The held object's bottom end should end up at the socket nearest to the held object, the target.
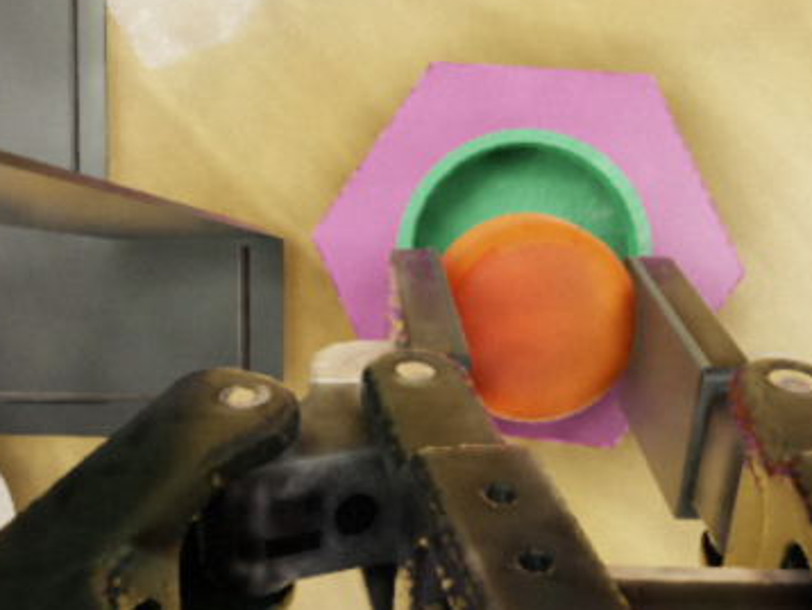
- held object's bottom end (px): [520, 308]
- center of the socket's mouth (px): [521, 253]
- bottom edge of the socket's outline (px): [520, 364]
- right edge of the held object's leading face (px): [617, 305]
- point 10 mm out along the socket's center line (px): [525, 254]
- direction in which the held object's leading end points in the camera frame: [0.00, -0.22, 0.98]
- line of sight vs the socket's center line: 3°

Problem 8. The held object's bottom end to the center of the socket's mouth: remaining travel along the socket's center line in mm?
Hard to tell from nearly end-on: probably 0 to 12 mm. A look from the side would help.
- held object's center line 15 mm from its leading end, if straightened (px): [525, 313]
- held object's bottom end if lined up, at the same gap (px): [524, 254]
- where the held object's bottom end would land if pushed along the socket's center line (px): [517, 305]

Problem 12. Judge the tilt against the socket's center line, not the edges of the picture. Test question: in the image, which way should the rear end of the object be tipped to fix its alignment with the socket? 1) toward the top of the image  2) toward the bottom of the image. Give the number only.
1

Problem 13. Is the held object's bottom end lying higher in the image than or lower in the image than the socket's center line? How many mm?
lower, 8.2 mm

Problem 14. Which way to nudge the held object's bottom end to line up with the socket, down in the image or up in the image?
up

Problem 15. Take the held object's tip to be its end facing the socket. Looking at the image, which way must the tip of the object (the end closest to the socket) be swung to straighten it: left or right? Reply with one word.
right
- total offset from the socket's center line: 8.3 mm
